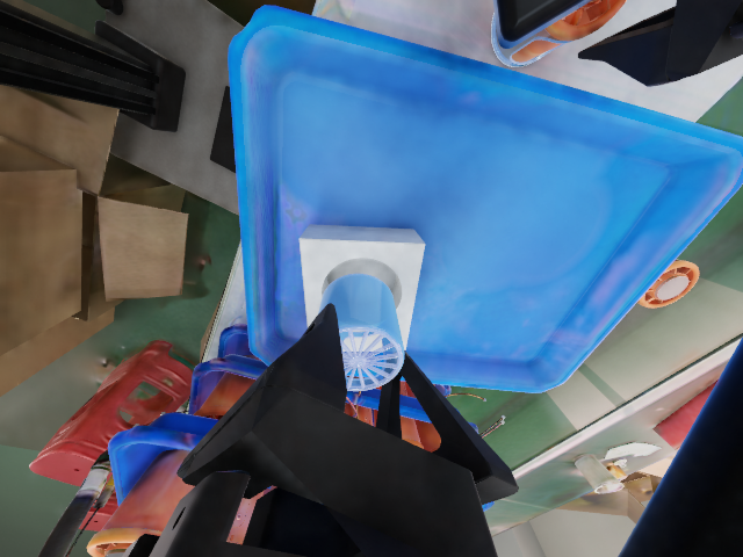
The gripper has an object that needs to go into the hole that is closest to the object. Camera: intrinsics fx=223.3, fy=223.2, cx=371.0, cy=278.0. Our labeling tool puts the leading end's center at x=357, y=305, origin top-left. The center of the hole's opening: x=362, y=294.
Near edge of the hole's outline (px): x=361, y=257
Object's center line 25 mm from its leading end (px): x=357, y=327
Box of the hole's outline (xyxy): [321, 257, 402, 326]
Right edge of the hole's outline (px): x=402, y=294
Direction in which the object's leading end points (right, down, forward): [-0.04, -0.48, 0.88]
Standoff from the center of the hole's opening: 2 mm
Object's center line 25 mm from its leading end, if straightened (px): x=357, y=326
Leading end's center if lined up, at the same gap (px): x=362, y=296
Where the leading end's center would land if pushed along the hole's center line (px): x=357, y=304
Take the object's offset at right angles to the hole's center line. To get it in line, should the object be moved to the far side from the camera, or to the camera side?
To the camera side, 8 mm.
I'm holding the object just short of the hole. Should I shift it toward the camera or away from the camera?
I should shift it toward the camera.
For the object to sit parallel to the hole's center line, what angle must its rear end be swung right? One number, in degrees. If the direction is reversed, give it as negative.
0
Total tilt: 1°
